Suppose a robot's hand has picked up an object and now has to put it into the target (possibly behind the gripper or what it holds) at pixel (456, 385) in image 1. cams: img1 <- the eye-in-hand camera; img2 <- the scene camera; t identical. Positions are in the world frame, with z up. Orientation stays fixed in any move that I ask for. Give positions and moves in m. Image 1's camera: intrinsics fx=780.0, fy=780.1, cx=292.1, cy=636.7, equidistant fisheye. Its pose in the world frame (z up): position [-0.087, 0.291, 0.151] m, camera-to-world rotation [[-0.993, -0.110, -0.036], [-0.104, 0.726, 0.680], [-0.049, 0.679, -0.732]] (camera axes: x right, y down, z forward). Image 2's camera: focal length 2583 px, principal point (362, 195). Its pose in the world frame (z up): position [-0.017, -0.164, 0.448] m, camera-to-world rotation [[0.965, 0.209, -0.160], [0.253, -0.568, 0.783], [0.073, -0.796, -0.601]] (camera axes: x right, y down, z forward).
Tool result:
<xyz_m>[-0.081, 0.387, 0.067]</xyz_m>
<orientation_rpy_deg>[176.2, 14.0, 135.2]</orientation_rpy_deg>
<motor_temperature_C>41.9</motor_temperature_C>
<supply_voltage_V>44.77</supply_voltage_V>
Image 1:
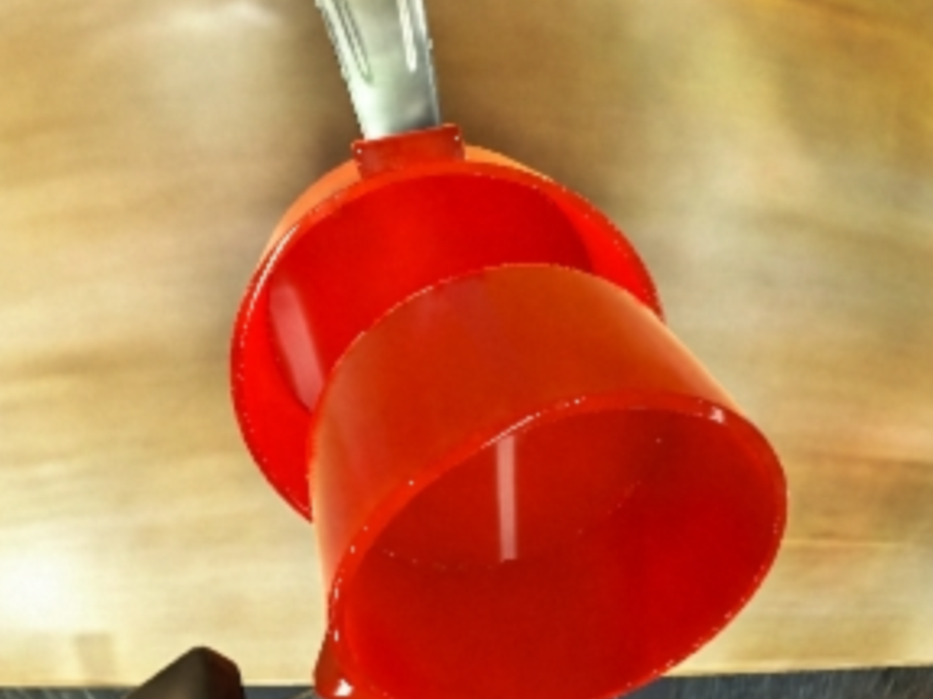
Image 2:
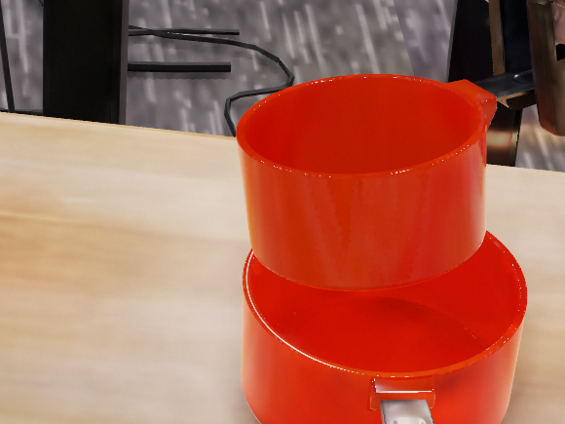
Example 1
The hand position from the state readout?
[-0.081, 0.387, 0.067]

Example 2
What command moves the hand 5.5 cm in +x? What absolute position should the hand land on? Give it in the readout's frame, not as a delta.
[-0.026, 0.387, 0.067]
